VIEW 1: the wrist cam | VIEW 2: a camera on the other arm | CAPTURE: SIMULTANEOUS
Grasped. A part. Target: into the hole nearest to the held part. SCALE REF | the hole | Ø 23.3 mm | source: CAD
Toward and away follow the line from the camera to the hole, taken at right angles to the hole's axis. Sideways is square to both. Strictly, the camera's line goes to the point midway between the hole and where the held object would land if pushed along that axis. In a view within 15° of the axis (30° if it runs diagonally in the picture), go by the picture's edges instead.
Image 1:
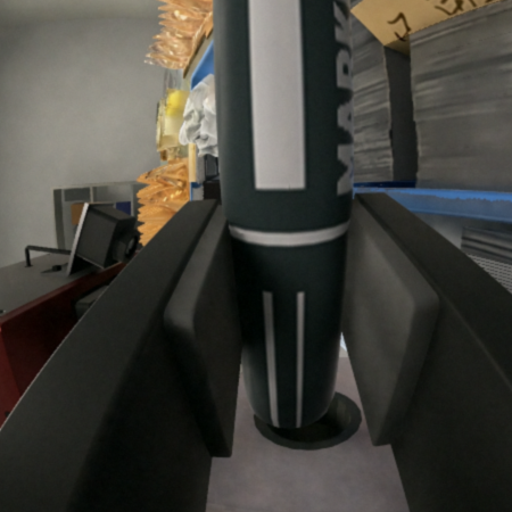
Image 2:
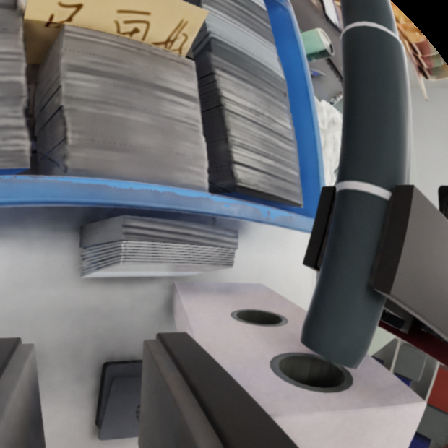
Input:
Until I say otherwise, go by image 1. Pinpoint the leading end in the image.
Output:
[290, 396]

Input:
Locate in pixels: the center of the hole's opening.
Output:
[307, 414]

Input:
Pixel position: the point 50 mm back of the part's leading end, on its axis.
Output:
[286, 201]

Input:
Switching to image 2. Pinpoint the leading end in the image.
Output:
[329, 353]

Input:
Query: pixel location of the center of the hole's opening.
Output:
[311, 370]

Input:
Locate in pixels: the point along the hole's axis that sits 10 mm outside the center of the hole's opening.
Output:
[318, 340]

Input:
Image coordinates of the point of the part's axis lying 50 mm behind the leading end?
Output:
[372, 191]

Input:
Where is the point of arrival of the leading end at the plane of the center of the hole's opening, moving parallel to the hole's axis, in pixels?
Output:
[324, 376]

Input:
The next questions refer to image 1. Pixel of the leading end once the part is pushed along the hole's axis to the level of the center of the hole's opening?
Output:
[290, 419]

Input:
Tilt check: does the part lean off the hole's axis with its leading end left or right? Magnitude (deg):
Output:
0°

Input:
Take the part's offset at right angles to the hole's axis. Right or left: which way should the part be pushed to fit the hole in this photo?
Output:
It should be pushed to the right.

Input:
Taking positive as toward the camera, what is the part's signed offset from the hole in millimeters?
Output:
+2 mm

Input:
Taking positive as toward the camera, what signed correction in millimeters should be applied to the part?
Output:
-2 mm

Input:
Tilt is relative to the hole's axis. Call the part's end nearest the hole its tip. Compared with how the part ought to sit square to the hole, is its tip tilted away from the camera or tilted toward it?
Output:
Away from the camera

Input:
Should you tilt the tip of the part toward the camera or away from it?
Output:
toward
